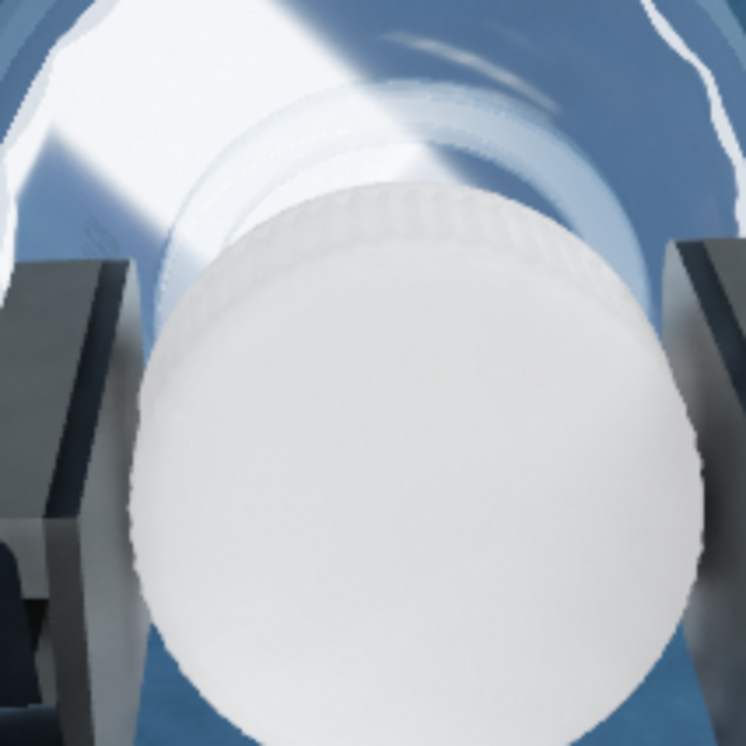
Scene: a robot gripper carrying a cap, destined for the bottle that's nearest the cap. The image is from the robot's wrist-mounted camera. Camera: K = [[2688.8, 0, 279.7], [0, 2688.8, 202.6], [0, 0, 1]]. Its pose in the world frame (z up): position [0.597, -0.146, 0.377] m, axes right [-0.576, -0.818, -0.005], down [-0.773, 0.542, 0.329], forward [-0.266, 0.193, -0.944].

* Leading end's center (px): (406, 447)
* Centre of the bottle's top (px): (402, 333)
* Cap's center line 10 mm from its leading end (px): (414, 495)
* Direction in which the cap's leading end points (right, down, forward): [0.00, -0.18, 0.98]
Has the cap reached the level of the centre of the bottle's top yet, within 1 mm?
No
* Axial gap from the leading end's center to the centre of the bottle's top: 12.8 mm
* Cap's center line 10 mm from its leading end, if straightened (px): (413, 522)
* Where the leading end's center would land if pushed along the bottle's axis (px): (398, 363)
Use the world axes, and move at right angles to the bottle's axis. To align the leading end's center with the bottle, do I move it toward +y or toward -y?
-y
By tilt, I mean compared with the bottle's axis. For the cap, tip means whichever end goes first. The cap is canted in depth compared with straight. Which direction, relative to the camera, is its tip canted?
Away from the camera
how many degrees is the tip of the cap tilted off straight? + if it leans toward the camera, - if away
-9°
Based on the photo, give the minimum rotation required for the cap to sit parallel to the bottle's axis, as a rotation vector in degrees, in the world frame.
[-5, -7, 0]
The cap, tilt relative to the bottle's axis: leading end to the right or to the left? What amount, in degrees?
Left, 1°
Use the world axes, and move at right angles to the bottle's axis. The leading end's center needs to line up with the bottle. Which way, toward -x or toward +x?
+x
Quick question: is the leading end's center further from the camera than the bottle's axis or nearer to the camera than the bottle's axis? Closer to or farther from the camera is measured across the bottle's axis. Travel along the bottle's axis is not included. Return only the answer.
Further
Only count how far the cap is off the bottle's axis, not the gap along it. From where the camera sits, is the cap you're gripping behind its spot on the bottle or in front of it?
Behind
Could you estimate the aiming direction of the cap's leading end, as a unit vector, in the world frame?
[-0.13, 0.09, -0.99]
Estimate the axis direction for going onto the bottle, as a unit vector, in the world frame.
[0.00, 0.00, -1.00]
